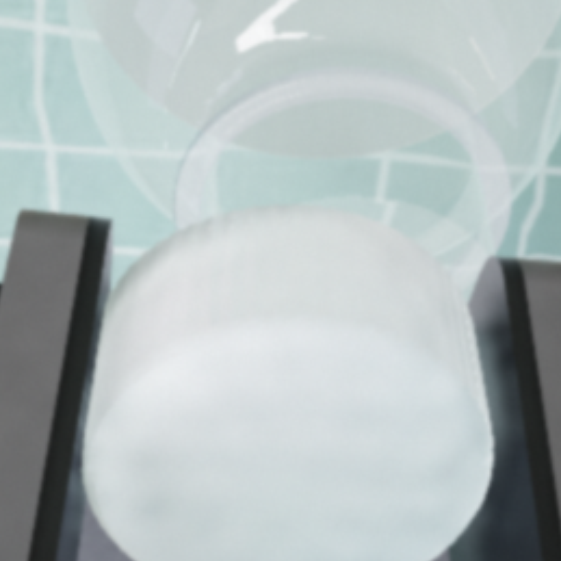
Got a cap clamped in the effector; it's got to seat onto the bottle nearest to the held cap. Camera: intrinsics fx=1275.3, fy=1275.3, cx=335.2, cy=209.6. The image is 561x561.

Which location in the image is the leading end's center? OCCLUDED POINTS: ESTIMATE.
x=285, y=354
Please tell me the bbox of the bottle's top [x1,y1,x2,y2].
[194, 196, 503, 416]
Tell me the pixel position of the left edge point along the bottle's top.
x=193, y=321
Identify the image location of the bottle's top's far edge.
x=350, y=417
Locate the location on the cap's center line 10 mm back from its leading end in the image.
x=288, y=446
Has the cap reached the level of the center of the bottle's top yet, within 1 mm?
no
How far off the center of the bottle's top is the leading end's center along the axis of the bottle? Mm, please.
5.1 mm
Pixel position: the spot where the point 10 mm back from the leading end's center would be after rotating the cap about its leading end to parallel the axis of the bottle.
x=286, y=452
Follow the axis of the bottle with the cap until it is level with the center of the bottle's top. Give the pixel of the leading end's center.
x=285, y=310
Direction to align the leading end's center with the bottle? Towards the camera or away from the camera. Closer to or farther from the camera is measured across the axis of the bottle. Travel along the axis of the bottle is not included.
away
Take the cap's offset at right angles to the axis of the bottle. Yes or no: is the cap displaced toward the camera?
Yes
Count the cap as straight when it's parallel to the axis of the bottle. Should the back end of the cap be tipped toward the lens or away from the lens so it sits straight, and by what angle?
Away from the lens, 4°
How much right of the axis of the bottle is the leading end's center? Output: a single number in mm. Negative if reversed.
-5.3
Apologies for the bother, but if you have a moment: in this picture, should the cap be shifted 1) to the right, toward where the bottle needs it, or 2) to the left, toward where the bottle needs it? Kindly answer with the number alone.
1
